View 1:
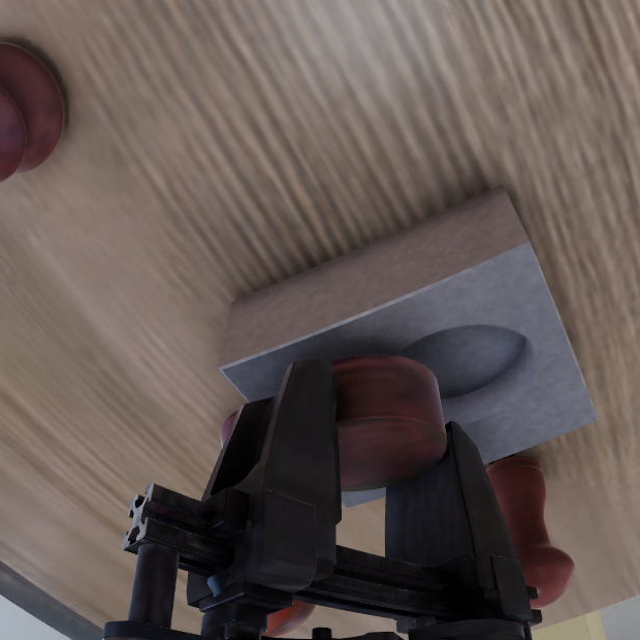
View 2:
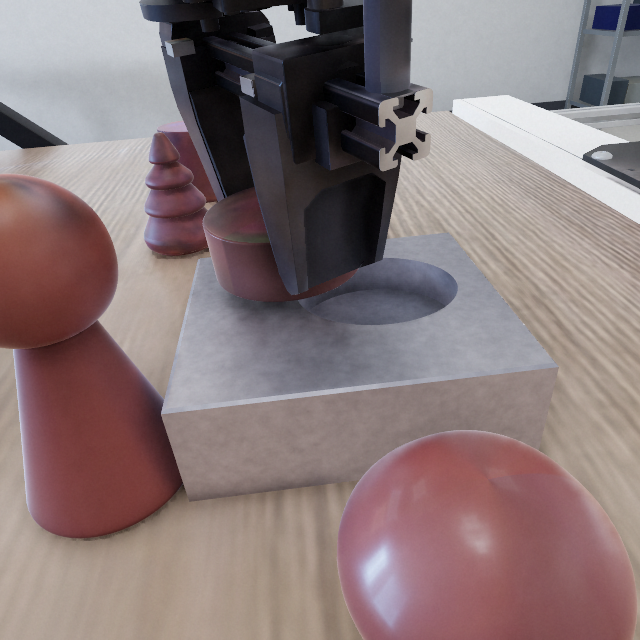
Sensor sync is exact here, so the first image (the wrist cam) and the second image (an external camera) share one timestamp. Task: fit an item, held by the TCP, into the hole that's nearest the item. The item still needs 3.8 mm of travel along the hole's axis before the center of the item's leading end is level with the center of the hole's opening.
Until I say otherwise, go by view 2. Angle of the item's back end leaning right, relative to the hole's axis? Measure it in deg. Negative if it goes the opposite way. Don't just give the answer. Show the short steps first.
Leading end at (289, 267)
10 mm back along its center line: (284, 236)
If it were straight, that would be at (285, 234)
The difference has a component of 1.2 px left
At about 3.69 px/mm, that's 1.2 / 3.69 = 0.3 mm
Its back end leans asin(0.3 / 10) = 2° that way, so its leading end points right
Answer: -2

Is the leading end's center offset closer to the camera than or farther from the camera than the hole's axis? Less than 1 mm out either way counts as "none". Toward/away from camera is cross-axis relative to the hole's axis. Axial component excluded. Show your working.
View 2: leading end at (289, 267), hole at (376, 287)
View 1: leading end at (357, 397), hole at (455, 380)
Let g be the gap along the axis, d the offset away from view 2's camera, and s the offset to the right in view 2
s ≈ -23.7 mm
In view 2 it looks 6.2 mm out along the axis: 0.87 g + 0.49 d + 0.05 s = 6.2
In view 1 it looks -0.6 mm out along the axis: 0.73 g - 0.68 d - 0.09 s = -0.6
Solving: g = 3.9 mm, d = 8.2 mm
Answer: Farther

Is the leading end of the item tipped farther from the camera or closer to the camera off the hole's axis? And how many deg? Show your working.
If it were straight, the item would be seen about 64° from end-on
It's seen about 57° from end-on
Its back end leans 64 - 57 = 7° closer to the camera, so its leading end points farther from the camera
Answer: 7° farther
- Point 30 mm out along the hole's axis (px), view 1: (474, 473)
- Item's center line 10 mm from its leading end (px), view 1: (359, 430)
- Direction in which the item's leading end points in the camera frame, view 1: [-0.02, -0.55, 0.84]
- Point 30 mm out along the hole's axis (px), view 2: (375, 178)
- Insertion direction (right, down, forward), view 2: [0.07, 0.84, 0.54]
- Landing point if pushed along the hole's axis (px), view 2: (290, 278)
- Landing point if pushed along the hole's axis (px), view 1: (357, 386)
